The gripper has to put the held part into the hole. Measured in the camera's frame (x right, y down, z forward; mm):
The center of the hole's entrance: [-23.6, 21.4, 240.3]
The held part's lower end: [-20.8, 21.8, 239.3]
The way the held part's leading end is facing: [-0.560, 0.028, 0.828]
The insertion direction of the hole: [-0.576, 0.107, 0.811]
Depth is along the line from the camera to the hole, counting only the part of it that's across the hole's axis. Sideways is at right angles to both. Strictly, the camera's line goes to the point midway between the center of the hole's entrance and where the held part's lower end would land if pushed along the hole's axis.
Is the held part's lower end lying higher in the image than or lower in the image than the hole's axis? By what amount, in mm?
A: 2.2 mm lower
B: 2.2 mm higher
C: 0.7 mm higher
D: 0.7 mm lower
D
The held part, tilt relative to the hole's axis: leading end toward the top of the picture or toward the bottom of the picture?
up
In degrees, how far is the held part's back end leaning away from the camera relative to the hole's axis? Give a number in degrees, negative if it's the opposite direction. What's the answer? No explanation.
-1
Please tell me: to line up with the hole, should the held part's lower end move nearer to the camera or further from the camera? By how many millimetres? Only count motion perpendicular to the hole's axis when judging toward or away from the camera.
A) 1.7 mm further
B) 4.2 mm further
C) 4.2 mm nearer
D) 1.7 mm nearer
D
